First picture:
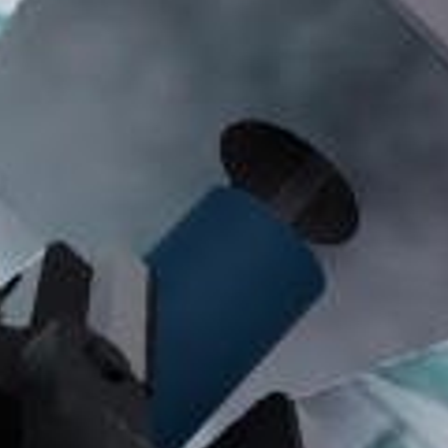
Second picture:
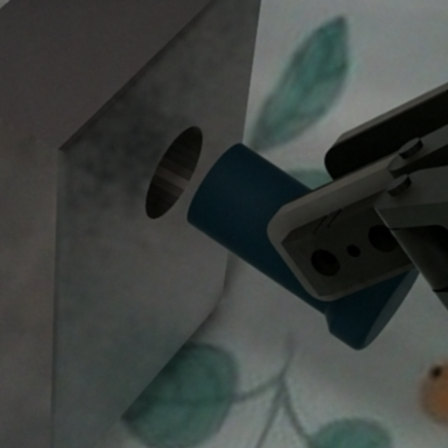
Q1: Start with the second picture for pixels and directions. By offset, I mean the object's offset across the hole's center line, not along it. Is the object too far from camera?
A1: Yes
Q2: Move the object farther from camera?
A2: No
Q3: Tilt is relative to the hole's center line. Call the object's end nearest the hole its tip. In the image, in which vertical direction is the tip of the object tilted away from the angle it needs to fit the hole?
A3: Up
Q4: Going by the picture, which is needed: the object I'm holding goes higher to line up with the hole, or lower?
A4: lower
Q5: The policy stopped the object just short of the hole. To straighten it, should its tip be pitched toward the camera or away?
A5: Its tip should be pitched away from the camera.
